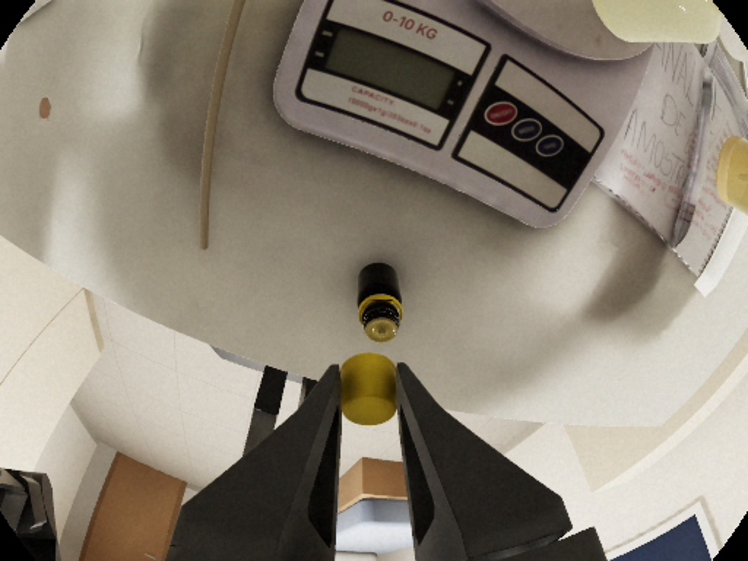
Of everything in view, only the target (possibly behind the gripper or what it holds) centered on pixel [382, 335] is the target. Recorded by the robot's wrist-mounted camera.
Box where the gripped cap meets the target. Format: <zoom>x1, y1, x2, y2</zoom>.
<zoom>270, 300, 430, 460</zoom>
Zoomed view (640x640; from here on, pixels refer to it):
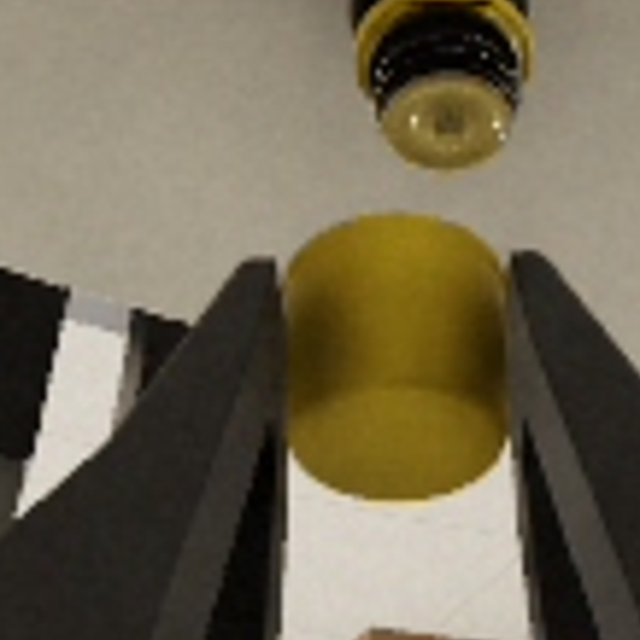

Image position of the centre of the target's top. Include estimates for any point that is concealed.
[449, 143]

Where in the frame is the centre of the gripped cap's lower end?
[394, 291]

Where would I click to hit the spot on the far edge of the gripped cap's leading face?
[400, 362]

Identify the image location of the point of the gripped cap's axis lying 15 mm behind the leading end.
[397, 412]

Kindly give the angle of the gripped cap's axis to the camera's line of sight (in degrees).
47°

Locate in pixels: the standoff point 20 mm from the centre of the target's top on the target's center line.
[458, 268]

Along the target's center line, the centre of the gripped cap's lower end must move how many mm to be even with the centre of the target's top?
28.9 mm

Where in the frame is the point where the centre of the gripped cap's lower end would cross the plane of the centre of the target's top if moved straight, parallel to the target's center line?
[390, 100]

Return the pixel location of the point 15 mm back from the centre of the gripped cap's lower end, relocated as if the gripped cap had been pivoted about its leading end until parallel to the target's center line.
[397, 417]

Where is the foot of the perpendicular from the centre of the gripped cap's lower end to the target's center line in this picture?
[462, 333]

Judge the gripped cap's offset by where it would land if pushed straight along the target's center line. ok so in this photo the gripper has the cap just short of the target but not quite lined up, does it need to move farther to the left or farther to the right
farther to the right

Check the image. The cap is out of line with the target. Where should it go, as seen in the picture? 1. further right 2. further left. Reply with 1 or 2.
1

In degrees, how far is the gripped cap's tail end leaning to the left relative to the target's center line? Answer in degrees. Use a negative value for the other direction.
0

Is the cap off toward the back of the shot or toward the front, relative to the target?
Toward the front

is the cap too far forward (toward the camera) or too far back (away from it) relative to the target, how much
too far forward, 7.1 mm

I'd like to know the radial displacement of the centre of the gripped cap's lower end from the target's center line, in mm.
9.6 mm
